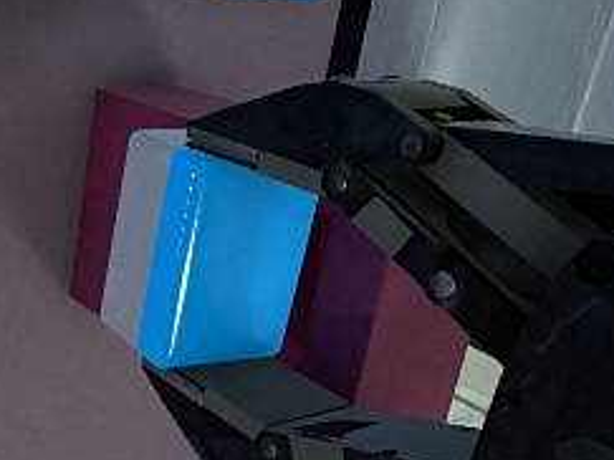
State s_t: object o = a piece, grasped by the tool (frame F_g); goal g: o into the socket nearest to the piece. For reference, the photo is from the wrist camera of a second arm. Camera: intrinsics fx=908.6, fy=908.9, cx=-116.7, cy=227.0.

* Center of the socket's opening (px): (267, 293)
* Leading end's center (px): (267, 240)
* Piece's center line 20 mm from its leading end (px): (199, 244)
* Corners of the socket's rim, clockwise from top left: (246, 182), (333, 215), (289, 409), (213, 359)
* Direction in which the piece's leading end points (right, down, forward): [0.95, -0.05, 0.32]
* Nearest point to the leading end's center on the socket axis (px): (240, 297)
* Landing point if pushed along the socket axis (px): (295, 237)
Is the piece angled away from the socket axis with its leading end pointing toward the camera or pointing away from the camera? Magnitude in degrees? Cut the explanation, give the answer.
3 degrees toward
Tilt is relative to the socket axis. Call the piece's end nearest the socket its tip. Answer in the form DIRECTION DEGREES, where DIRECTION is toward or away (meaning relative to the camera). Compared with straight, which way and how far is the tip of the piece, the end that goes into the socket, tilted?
toward 3
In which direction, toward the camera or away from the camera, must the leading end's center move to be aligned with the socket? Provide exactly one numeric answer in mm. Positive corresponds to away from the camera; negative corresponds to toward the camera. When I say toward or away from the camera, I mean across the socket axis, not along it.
12
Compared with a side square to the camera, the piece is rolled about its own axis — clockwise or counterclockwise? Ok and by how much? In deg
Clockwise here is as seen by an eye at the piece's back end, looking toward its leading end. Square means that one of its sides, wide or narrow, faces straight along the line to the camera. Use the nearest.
24 degrees clockwise
